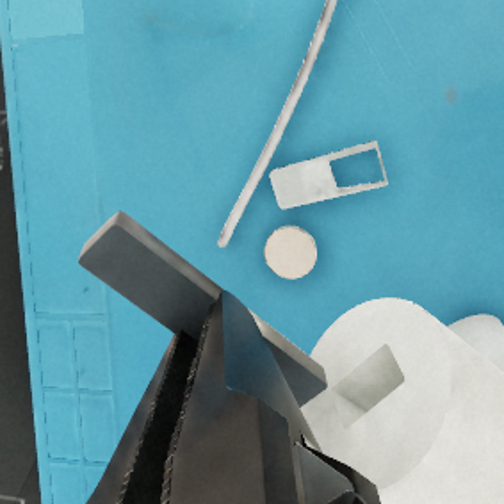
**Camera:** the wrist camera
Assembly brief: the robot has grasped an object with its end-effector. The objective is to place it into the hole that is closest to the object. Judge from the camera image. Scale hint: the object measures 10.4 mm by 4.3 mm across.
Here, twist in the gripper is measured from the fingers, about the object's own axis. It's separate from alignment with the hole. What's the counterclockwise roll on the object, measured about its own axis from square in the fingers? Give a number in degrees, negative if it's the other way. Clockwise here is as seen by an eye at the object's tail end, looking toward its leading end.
-1
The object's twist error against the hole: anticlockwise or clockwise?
The twist error is clockwise.
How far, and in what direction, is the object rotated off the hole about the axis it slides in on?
4 degrees clockwise
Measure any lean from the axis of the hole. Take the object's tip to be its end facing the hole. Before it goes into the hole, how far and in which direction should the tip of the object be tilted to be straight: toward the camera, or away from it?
3° away from the camera
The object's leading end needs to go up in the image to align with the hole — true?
Yes
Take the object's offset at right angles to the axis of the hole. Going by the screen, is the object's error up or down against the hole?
The error is down on the screen.
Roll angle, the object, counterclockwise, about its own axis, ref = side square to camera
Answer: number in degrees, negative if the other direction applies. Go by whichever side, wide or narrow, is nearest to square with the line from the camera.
-34
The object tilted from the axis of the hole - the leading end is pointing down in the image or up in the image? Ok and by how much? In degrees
Down, 4 deg
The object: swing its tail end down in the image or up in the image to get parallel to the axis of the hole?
Down
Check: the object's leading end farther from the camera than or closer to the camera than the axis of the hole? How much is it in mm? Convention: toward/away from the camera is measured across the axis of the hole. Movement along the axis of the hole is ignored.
Farther, 5 mm
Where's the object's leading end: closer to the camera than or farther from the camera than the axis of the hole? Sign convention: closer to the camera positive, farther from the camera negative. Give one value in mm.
-5
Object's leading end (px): x=307, y=393
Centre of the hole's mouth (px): x=366, y=385
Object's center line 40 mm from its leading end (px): x=142, y=270
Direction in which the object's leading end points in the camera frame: [0.69, 0.64, 0.33]
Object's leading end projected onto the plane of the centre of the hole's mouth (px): x=333, y=408
